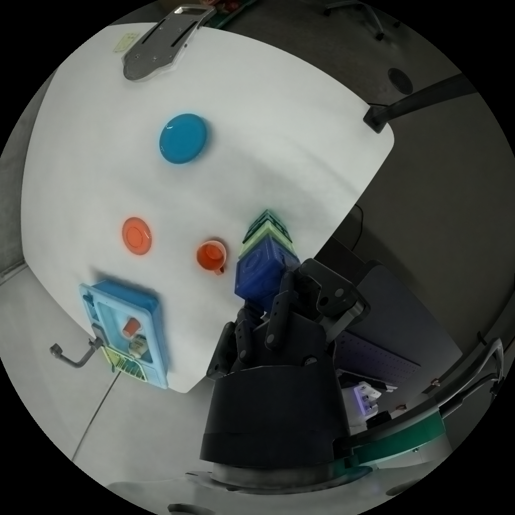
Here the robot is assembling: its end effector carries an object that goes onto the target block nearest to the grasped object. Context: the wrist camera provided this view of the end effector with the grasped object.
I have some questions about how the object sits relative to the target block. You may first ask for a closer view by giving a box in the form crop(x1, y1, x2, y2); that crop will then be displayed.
crop(220, 210, 340, 330)
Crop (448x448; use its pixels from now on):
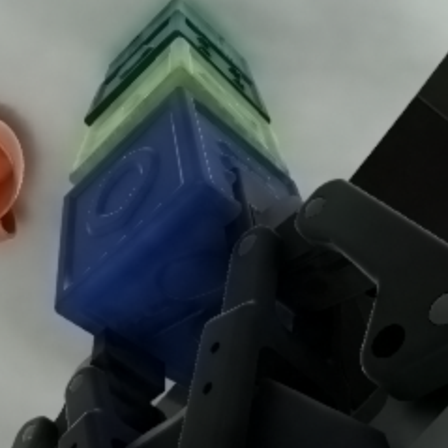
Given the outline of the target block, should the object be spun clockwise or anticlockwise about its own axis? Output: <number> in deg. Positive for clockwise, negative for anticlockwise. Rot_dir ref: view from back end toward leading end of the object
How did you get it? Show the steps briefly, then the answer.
Across its leading end, its midline runs from (123, 240) to (241, 133)
Matched to the target block, that would run from (123, 240) to (242, 134)
So it's rolled about 1° anticlockwise
Final answer: 1
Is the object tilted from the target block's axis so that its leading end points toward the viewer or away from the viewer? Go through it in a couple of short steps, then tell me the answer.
Leading end at (180, 189)
50 mm back along its center line: (197, 294)
If it were straight, that would be at (179, 266)
The difference has a component of 29.3 px away from the viewer
At about 3.33 px/mm, that's 29.3 / 3.33 = 8.8 mm
Its back end leans asin(8.8 / 50) = 10° that way, so its leading end points toward the viewer
Final answer: toward
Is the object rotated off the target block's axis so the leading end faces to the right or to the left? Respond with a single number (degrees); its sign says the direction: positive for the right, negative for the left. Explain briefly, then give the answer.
Leading end at (180, 189)
50 mm back along its center line: (197, 294)
If it were straight, that would be at (179, 266)
The difference has a component of 18.0 px to the right
At about 3.86 px/mm, that's 18.0 / 3.86 = 4.7 mm
Its back end leans asin(4.7 / 50) = 5° that way, so its leading end points to the left
Final answer: -5
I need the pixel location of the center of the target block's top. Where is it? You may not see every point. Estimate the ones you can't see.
(179, 179)
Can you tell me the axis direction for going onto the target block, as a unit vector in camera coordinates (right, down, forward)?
[0.05, -0.38, 0.92]
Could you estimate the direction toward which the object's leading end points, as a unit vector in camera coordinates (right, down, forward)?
[-0.04, -0.53, 0.84]
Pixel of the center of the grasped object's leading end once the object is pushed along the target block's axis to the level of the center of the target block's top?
(180, 178)
